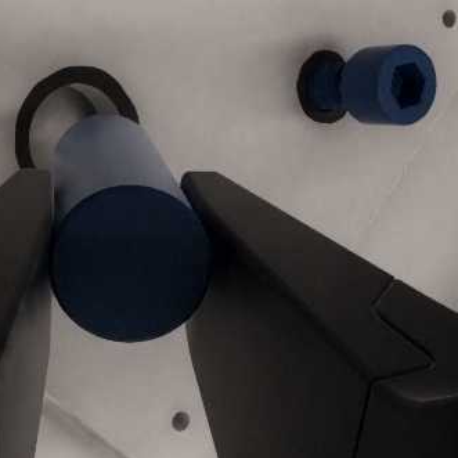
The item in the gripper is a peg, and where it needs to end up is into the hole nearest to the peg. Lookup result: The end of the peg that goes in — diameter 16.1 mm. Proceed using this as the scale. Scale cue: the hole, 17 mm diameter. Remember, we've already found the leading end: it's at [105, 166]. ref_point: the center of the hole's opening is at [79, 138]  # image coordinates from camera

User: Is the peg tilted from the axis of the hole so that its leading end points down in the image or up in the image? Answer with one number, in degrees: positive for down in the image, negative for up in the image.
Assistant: -10

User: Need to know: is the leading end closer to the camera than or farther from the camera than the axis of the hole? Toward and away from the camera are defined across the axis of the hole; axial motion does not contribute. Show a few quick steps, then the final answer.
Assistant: Leading end at [105, 166], hole at [79, 138]
Gap along the axis ≈ 6.4 mm
Pushed straight in, it lands at [84, 164]
Its miss has a component of 8.3 px farther from the camera
Scale that way ≈ 5.7 px/mm
Offset = 8.3 / 5.7 = 1.5 mm
Answer: Farther

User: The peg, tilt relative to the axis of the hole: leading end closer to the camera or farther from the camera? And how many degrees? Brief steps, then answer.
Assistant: Leading end at [105, 166]
30 mm back along its center line: [117, 214]
If it were straight, that would be at [228, 183]
The difference has a component of 91.0 px closer to the camera
At about 7.09 px/mm, that's 91.0 / 7.09 = 12.8 mm
Its tail end leans asin(12.8 / 30) = 25° that way, so its leading end points farther from the camera
Answer: Farther, 25°

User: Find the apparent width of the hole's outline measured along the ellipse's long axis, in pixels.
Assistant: 111 px

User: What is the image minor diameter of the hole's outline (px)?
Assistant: 97 px

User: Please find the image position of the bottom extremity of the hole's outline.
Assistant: [73, 194]

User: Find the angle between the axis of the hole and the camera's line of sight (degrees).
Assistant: 28°

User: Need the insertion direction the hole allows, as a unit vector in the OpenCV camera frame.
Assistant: [-0.41, -0.06, 0.91]

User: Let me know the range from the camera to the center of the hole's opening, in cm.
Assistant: 14.5 cm

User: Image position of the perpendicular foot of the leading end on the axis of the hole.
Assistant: [99, 140]

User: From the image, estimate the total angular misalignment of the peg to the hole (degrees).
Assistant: 27°
